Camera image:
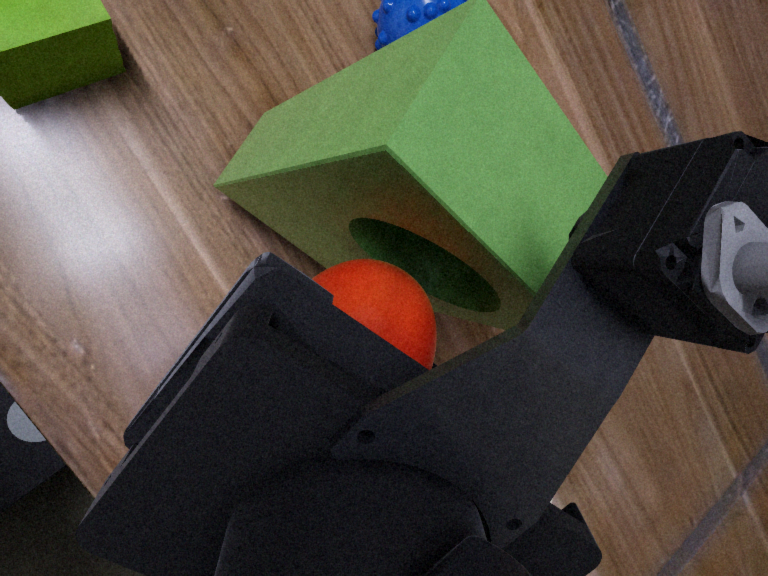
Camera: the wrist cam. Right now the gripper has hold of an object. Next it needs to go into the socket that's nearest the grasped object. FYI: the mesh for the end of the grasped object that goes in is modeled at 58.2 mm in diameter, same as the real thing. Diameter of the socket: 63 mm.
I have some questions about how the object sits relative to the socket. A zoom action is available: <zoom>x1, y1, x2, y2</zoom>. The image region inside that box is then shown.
<zoom>270, 100, 570, 400</zoom>
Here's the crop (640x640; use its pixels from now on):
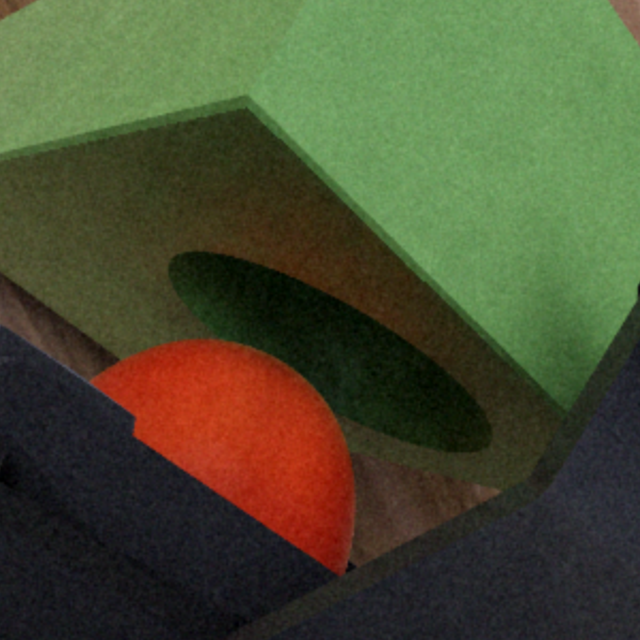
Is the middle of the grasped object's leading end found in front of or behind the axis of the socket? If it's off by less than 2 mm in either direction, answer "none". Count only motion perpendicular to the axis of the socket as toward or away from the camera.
behind
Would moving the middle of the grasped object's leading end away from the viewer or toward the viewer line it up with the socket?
toward
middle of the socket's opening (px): (324, 358)
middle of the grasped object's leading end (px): (275, 363)
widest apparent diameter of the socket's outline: 369 px
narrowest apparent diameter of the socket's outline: 101 px
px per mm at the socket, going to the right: 5.8
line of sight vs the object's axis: 77°
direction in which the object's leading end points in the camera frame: [0.49, -0.85, 0.18]
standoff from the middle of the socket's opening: 2 mm
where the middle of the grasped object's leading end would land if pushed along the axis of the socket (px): (281, 352)
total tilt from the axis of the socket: 1°
